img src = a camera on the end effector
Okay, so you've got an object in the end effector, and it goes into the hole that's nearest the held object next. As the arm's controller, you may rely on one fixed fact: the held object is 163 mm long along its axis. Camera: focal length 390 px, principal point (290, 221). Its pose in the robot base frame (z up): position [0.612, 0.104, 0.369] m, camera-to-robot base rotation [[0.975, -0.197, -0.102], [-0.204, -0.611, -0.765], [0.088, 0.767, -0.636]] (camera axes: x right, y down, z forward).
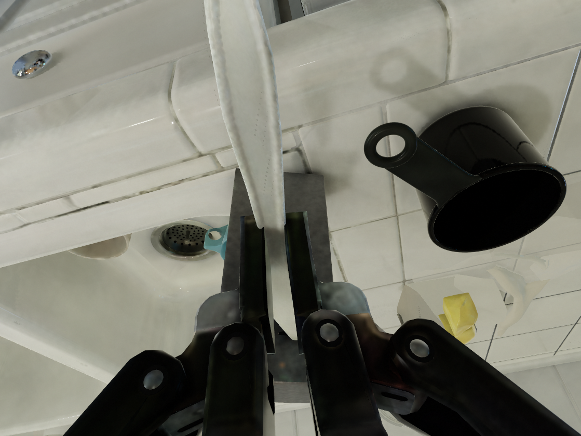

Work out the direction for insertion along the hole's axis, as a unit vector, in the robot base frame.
[-0.31, -0.95, 0.00]
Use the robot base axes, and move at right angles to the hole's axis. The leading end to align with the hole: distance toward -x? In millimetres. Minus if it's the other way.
2.5
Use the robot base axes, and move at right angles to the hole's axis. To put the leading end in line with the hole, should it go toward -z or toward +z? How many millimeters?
4.7 mm -z
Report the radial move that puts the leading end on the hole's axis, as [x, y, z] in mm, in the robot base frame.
[-2.5, 0.8, -4.7]
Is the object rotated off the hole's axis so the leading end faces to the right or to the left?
Right
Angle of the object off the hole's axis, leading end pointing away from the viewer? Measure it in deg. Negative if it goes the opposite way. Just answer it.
4
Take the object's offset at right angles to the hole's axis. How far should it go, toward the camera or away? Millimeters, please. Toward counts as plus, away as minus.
-3.5 mm
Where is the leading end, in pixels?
(296, 339)
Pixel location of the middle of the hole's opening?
(289, 333)
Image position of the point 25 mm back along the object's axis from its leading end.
(292, 316)
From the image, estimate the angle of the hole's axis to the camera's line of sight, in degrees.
25
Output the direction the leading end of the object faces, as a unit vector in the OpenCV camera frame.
[0.08, 0.63, 0.77]
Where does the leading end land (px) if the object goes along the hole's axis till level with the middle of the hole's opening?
(295, 342)
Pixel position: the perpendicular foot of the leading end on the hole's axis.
(290, 330)
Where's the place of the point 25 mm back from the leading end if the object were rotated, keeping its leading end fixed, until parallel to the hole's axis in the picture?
(303, 315)
